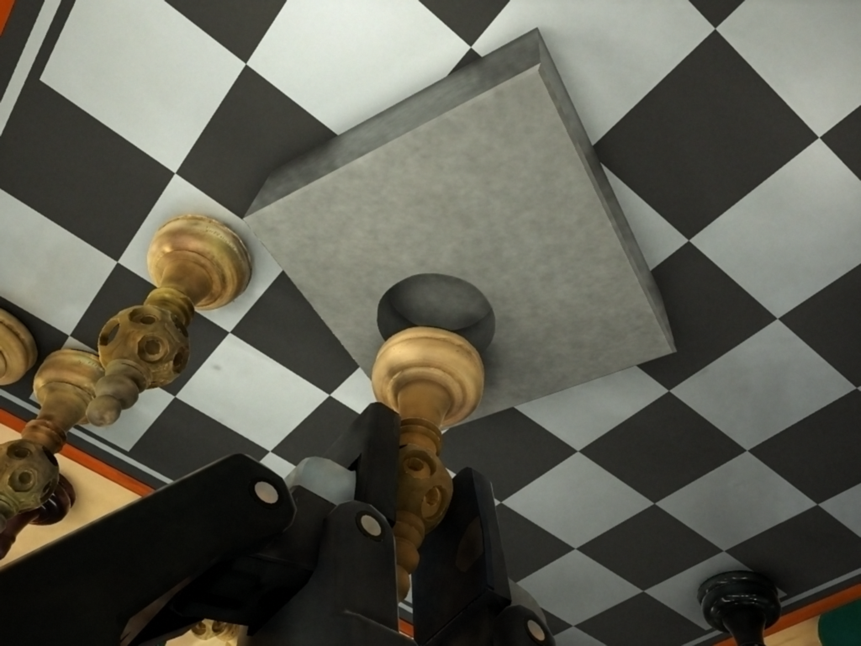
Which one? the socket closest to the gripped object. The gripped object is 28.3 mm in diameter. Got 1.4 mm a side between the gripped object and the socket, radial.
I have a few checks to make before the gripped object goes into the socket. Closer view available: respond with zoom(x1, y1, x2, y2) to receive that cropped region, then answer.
zoom(150, 120, 660, 630)
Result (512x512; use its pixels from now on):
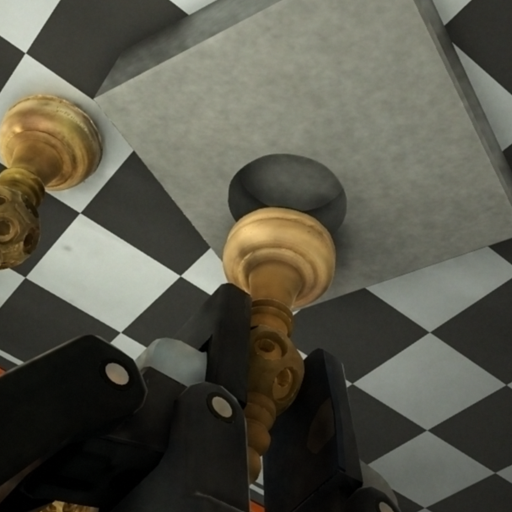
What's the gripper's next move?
Shift the gripped object 8.4 mm closer to the camera. Then slide it straight in.
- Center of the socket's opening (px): [286, 203]
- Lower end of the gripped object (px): [281, 248]
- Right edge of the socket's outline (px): [346, 212]
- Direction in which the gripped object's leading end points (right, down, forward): [0.10, -0.59, 0.80]
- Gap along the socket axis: 8.1 mm
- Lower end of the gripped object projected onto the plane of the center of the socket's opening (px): [284, 228]
